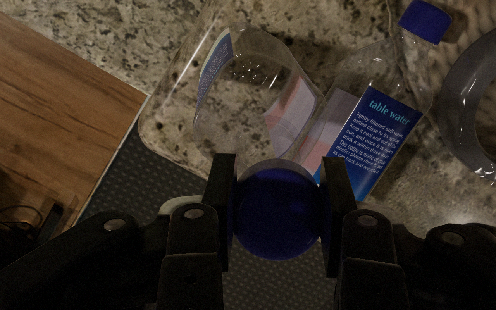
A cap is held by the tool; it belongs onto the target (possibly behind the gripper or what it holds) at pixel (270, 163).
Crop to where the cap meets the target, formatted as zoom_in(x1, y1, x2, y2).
zoom_in(170, 90, 380, 300)
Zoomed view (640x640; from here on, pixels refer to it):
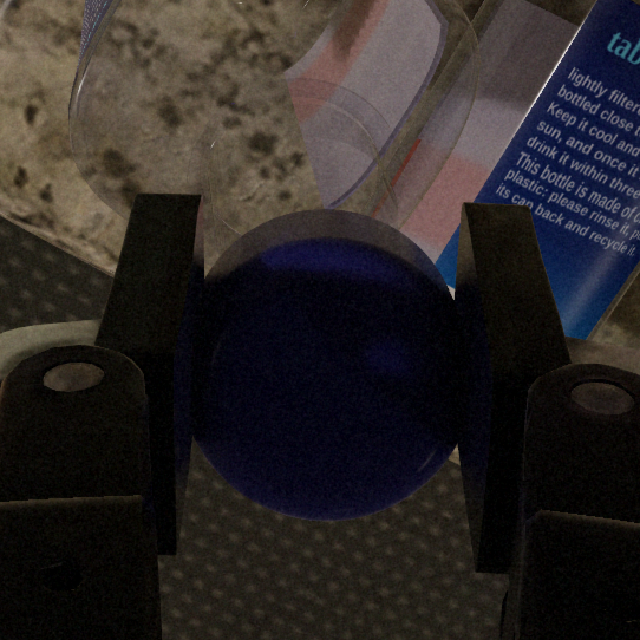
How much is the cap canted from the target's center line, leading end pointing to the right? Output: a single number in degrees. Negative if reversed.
2
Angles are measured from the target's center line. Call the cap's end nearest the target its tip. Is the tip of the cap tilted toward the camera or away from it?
away
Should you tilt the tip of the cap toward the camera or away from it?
toward
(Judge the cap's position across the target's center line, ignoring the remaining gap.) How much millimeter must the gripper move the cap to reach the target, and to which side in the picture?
1.5 mm to the right
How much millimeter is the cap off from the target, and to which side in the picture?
1.5 mm to the left
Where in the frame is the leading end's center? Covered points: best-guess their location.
[323, 341]
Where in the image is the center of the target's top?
[306, 223]
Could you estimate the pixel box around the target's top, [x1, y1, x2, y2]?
[214, 137, 398, 305]
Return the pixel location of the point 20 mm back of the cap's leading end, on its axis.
[326, 392]
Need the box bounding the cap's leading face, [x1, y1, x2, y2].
[189, 208, 458, 469]
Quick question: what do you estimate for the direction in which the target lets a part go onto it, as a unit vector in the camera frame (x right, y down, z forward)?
[-0.07, -0.41, 0.91]
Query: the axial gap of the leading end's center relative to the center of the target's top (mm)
31.5 mm
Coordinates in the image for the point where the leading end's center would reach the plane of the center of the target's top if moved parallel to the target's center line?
[295, 225]
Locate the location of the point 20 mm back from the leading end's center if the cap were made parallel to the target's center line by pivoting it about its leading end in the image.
[347, 438]
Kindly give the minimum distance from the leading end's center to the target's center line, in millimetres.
1.5 mm
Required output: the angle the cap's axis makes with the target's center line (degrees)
16°
